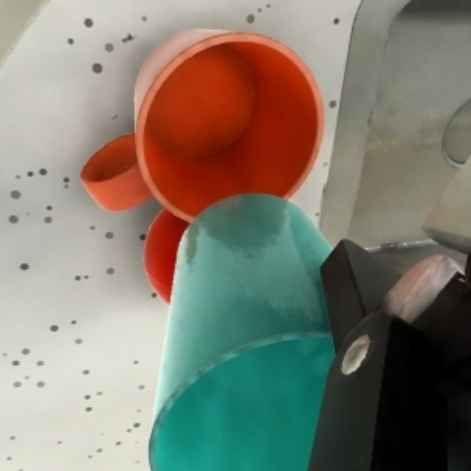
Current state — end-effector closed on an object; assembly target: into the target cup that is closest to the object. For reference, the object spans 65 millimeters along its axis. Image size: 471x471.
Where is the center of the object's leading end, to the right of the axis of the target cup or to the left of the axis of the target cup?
left
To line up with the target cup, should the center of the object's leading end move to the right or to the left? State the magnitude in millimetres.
right, 8.8 mm
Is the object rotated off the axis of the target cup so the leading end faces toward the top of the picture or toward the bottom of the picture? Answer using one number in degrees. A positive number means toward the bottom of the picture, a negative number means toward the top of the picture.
3
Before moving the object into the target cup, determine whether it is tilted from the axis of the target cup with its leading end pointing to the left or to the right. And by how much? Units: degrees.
right, 12 degrees
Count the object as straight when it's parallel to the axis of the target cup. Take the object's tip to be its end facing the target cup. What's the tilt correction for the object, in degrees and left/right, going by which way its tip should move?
12° left
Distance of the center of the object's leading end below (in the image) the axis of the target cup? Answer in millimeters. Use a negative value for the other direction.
16.0
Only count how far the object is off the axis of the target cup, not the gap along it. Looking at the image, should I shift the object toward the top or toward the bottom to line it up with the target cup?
Shift it toward the top of the image.
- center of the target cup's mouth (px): (234, 140)
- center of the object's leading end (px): (249, 258)
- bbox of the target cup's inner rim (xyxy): [143, 41, 318, 222]
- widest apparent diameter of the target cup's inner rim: 188 px
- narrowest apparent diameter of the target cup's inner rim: 167 px
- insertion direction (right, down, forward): [-0.31, -0.58, 0.76]
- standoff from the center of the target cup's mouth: 39.2 mm
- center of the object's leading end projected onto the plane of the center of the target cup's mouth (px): (207, 194)
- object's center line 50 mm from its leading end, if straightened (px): (334, 390)
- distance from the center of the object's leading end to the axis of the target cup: 18.3 mm
